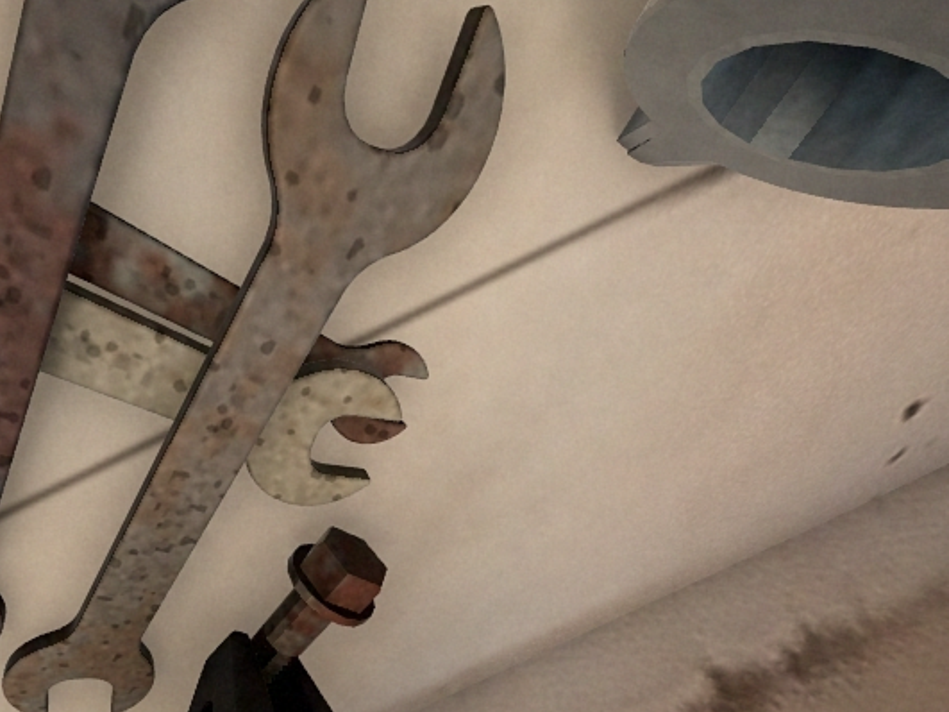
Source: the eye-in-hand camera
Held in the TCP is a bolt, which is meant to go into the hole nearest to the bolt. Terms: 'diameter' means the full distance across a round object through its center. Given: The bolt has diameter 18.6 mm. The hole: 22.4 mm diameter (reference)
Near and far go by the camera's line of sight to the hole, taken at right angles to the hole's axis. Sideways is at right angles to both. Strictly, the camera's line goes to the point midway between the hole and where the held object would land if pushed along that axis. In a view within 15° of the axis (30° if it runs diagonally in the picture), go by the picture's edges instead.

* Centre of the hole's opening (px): (822, 113)
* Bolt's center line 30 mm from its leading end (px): (272, 650)
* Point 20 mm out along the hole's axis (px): (668, 311)
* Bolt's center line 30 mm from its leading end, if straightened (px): (286, 663)
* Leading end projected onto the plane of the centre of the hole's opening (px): (646, 102)
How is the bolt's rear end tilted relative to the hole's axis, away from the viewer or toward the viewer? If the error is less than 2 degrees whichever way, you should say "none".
none
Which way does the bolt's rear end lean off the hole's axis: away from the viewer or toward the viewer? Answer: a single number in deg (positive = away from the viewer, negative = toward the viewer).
0
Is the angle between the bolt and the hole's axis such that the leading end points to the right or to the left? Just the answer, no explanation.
Right
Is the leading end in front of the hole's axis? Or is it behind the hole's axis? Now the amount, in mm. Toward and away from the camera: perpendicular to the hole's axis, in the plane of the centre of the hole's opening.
Behind, 9.4 mm
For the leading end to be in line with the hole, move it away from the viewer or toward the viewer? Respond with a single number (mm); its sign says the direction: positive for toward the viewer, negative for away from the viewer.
9.4
